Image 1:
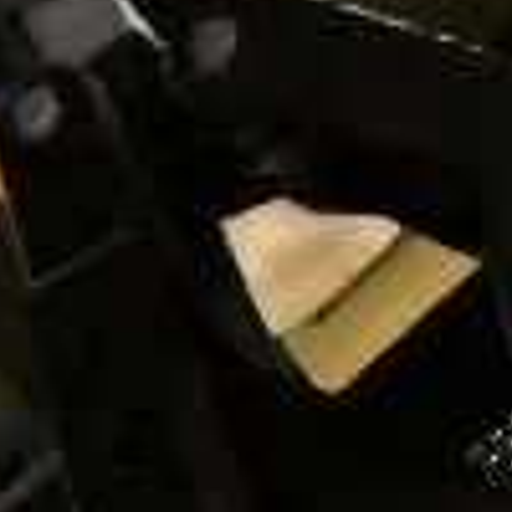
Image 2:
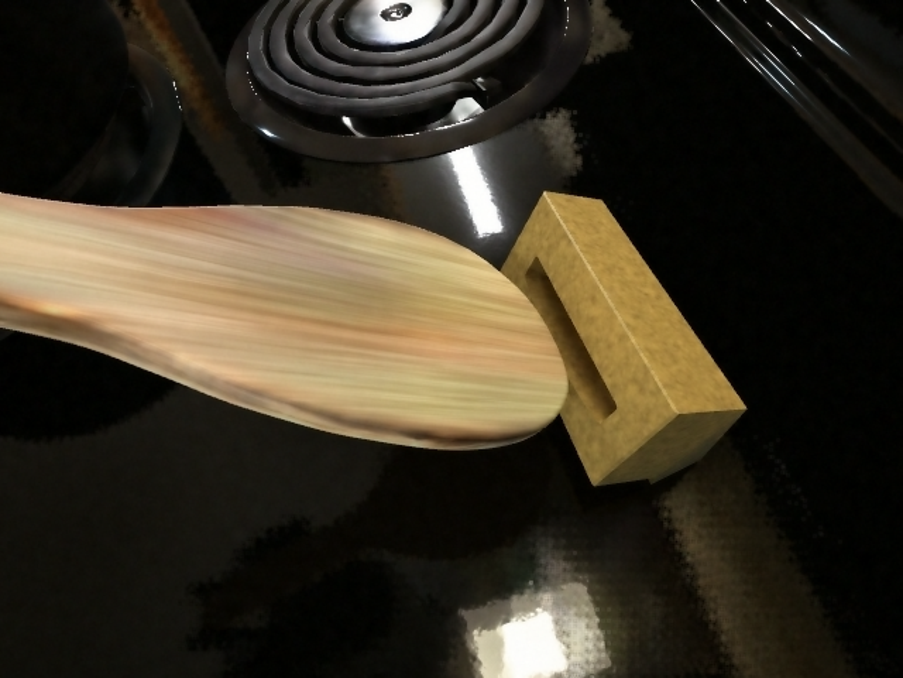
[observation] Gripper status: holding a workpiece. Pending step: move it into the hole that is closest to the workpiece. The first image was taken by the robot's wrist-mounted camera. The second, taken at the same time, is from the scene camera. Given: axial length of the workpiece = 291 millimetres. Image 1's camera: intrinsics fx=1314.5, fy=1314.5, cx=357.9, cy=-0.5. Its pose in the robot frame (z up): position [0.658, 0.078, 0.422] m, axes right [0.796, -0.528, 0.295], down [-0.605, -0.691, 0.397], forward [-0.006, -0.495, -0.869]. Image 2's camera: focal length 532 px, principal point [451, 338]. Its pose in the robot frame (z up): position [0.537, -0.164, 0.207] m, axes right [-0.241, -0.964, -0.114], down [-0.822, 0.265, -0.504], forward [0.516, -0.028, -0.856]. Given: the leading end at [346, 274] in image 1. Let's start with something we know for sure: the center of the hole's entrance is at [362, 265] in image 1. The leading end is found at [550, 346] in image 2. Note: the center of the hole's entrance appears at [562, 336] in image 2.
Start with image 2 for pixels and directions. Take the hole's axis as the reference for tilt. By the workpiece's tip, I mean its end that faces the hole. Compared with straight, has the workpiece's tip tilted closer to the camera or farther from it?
Farther from the camera.
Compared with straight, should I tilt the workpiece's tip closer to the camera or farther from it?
Closer to the camera.
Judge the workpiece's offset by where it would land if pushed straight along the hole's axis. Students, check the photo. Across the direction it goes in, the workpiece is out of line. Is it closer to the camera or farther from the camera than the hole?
Closer
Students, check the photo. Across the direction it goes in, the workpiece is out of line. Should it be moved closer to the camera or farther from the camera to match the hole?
Farther
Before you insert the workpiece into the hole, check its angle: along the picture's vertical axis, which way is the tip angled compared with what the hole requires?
Down
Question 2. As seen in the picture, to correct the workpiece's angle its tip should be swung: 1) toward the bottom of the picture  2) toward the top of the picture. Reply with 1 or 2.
2
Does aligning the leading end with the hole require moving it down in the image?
no
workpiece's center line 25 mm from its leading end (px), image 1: [329, 267]
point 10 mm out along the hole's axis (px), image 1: [352, 257]
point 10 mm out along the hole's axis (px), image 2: [531, 336]
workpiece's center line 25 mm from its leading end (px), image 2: [471, 332]
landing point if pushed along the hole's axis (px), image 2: [574, 346]
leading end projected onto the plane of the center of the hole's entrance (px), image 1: [354, 280]
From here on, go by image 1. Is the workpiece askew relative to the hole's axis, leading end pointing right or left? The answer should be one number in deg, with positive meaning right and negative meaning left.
-7.2
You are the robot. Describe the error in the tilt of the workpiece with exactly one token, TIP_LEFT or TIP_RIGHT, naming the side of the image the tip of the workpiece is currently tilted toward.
TIP_LEFT
